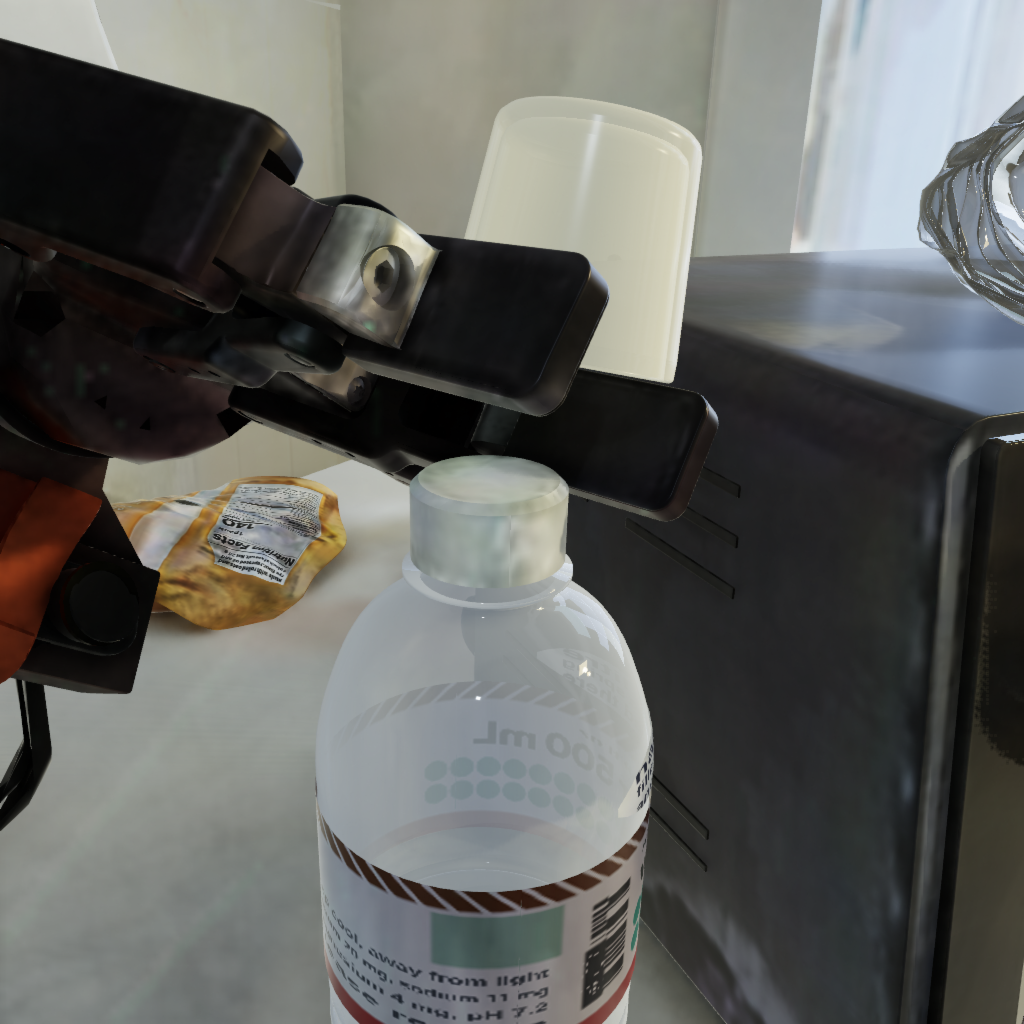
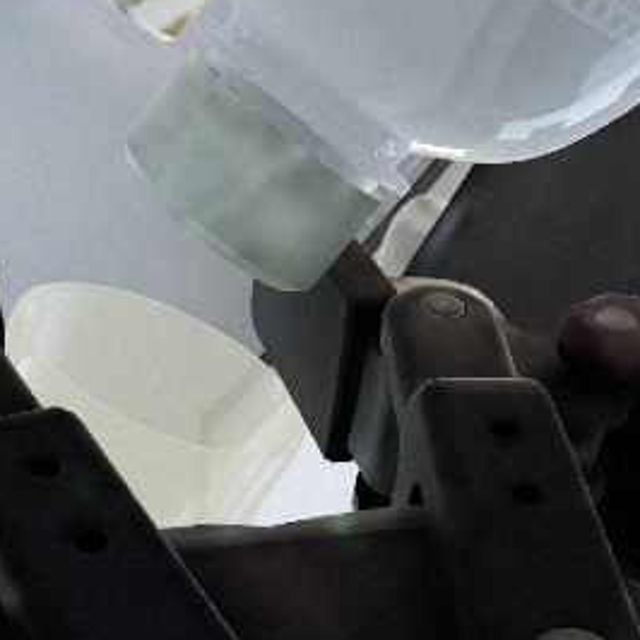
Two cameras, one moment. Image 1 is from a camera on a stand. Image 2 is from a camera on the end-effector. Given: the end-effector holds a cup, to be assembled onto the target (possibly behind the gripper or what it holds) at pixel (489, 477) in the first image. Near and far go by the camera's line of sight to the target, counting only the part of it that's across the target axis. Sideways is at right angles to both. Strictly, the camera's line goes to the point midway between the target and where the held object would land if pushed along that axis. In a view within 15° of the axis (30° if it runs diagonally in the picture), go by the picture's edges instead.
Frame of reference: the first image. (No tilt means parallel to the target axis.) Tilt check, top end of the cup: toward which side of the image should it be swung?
Left
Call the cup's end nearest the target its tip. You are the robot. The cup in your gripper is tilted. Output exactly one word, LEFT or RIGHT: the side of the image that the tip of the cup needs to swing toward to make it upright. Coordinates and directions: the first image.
RIGHT
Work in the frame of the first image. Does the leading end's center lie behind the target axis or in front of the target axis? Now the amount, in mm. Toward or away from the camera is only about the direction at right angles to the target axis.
Behind, 4.5 mm
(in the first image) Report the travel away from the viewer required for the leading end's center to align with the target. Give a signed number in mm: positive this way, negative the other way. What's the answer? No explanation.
-4.5
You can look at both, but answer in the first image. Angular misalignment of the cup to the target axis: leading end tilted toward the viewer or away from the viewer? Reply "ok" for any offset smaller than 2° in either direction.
Toward
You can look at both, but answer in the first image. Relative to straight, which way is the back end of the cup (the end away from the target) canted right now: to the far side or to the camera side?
Far side
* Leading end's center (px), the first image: [555, 362]
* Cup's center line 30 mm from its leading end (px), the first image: [590, 177]
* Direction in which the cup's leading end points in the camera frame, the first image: [-0.18, 0.97, 0.16]
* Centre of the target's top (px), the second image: [211, 220]
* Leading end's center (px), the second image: [164, 362]
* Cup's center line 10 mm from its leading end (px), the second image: [131, 428]
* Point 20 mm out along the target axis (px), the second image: [102, 350]
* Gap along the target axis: 19.1 mm
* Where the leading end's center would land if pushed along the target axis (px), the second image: [264, 245]
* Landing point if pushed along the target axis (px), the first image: [550, 471]
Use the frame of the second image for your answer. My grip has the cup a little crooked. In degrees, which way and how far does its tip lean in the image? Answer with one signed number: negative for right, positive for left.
14°
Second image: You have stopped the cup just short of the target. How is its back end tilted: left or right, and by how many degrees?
Right, 14°
